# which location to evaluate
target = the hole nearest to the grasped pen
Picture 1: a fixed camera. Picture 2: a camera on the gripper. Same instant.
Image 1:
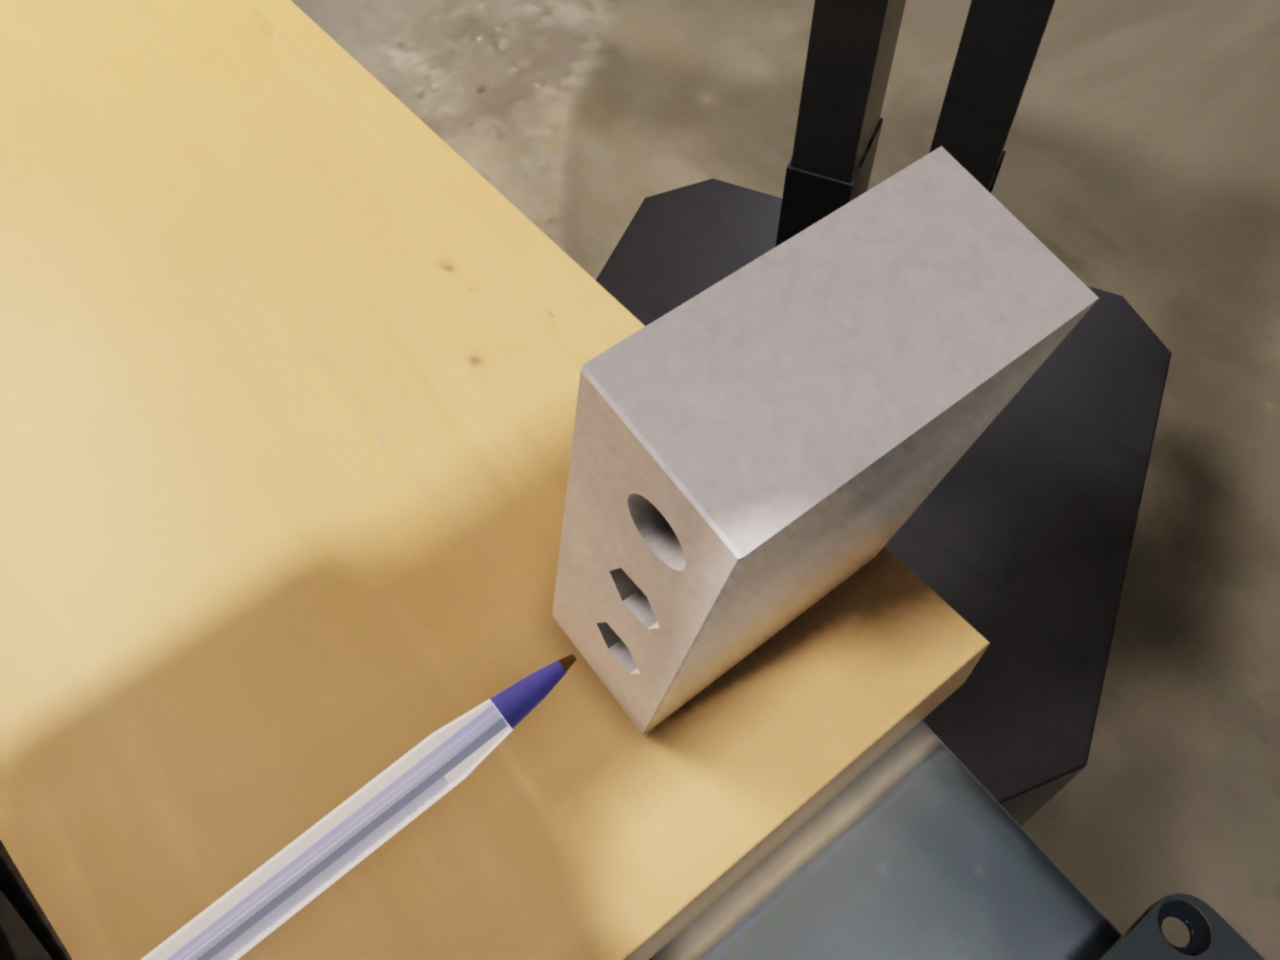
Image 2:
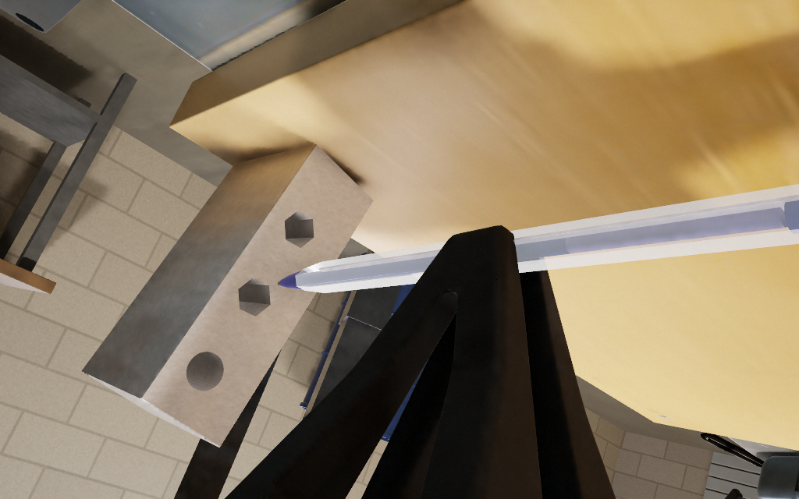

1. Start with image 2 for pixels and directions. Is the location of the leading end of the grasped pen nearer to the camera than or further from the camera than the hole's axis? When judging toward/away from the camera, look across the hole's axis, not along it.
further
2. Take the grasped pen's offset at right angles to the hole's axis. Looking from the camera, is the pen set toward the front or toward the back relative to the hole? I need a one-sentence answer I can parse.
It is set toward the back.
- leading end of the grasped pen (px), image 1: [575, 655]
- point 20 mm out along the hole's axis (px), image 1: [517, 682]
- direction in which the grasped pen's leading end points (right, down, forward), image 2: [-0.65, 0.10, 0.75]
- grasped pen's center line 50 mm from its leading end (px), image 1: [271, 894]
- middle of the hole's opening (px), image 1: [634, 599]
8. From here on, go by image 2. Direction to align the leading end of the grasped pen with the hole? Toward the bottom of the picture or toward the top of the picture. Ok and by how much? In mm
down, 4.4 mm
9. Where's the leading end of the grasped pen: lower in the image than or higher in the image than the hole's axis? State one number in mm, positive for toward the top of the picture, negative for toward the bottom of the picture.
4.4
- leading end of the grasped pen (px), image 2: [278, 283]
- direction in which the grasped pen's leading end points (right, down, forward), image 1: [0.78, -0.58, 0.25]
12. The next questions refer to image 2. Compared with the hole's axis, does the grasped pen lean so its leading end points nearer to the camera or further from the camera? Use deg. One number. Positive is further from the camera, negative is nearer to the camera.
-2
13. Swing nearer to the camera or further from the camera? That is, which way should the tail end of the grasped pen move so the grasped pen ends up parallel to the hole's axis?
nearer
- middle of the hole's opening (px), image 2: [254, 297]
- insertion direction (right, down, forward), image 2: [-0.62, 0.01, 0.78]
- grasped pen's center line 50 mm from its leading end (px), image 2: [391, 268]
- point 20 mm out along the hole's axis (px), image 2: [288, 300]
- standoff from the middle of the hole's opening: 10.6 mm
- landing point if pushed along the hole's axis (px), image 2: [261, 282]
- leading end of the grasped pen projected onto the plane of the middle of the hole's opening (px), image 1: [634, 613]
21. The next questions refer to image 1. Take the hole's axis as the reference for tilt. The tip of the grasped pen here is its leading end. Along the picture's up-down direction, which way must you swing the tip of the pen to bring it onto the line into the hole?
Downward
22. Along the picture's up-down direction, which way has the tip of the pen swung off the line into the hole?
Upward
